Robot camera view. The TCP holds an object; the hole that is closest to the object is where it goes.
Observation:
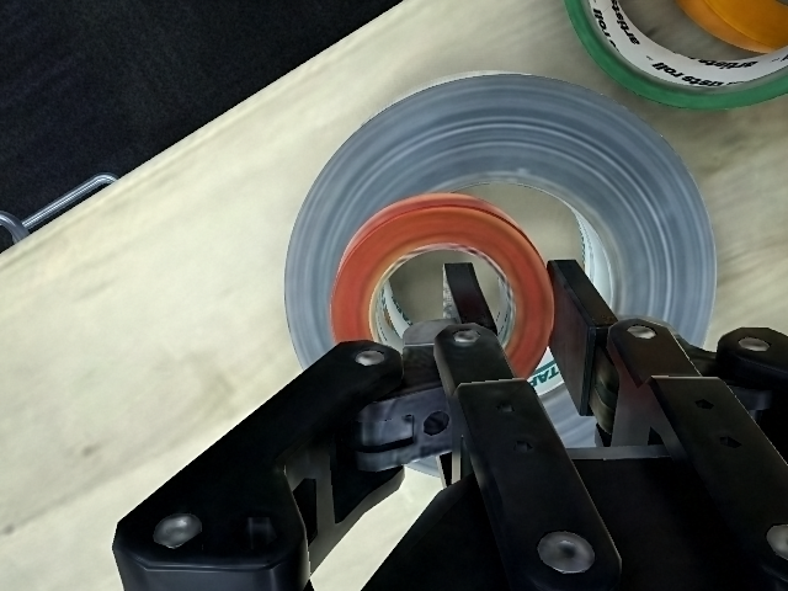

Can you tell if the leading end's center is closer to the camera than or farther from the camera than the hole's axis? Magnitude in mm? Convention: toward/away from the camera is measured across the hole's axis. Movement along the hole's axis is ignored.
closer, 18 mm
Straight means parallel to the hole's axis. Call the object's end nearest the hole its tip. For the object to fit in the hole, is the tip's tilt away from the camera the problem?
Yes
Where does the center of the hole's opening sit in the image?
[493, 300]
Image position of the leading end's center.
[438, 293]
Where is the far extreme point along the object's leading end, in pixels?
[452, 387]
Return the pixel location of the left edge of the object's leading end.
[337, 308]
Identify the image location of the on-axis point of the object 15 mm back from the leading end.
[443, 310]
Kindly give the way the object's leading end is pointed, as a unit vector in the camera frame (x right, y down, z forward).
[-0.01, -0.28, 0.96]
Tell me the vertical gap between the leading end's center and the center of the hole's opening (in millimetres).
39 mm
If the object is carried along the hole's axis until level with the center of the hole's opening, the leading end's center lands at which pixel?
[438, 252]
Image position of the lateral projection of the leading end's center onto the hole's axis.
[505, 349]
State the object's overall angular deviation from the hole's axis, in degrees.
5.6 degrees
